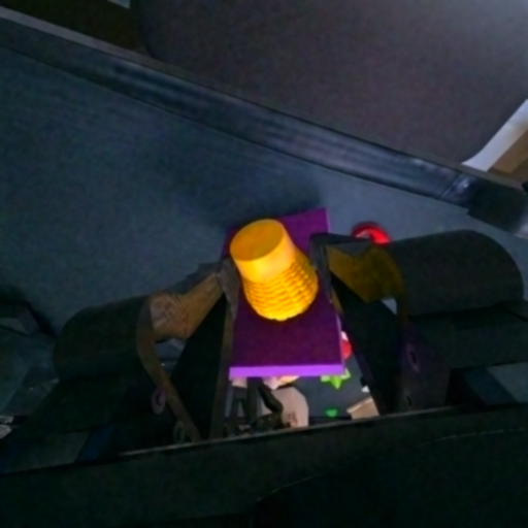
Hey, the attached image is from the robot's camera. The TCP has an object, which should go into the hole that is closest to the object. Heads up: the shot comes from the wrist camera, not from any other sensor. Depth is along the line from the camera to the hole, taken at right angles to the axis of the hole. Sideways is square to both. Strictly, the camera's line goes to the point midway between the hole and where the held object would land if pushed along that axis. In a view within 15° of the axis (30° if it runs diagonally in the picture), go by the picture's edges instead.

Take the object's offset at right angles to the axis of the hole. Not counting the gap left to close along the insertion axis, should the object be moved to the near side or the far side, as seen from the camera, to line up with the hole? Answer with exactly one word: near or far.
far
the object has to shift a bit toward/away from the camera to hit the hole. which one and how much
away, 10.6 mm
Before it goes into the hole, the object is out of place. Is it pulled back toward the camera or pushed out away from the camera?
Pulled back
